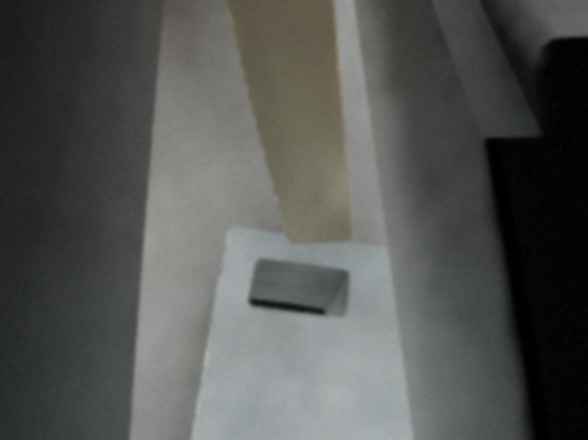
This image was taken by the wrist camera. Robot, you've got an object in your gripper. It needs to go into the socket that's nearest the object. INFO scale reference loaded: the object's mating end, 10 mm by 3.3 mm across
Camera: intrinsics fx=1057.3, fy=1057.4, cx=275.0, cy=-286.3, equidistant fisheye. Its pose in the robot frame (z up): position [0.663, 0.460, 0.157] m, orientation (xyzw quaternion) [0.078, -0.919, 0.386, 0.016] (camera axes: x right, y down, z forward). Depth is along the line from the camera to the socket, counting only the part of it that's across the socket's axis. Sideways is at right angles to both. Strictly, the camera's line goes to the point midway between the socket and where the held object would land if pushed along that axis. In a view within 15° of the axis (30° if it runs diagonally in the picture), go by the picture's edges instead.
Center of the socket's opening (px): x=300, y=287
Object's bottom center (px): x=321, y=233
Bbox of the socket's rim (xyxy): [247, 256, 351, 318]
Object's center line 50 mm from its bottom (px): x=288, y=48
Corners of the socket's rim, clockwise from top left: x=254, y=256, x=351, y=269, x=346, y=318, x=247, y=304
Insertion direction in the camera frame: [-0.09, 0.71, 0.70]
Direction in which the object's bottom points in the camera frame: [0.10, 0.78, 0.62]
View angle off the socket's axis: 15.5°
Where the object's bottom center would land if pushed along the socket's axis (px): x=314, y=247
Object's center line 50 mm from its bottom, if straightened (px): x=382, y=92
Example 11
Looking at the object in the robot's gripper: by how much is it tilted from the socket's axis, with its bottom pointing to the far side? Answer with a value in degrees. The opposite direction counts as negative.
-1.4
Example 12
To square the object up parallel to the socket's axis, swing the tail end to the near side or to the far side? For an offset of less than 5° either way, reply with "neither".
neither
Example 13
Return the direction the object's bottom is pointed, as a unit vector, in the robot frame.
[-0.20, 0.08, -0.98]
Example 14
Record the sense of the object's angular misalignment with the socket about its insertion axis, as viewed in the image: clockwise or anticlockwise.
anticlockwise
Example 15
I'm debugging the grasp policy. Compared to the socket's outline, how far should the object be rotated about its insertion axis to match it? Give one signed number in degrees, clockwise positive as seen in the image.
8.4°
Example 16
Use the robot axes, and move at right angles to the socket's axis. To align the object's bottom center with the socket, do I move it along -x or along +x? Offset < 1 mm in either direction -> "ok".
+x
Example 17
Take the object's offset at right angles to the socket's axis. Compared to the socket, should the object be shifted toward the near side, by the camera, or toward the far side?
Toward the near side, 7 mm.
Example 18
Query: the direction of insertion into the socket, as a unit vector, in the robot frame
[0.00, 0.00, -1.00]
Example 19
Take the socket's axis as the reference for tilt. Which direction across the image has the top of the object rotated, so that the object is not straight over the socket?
Left
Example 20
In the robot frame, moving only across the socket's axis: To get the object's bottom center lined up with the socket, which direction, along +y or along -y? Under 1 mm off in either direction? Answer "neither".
+y
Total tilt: 12.8°
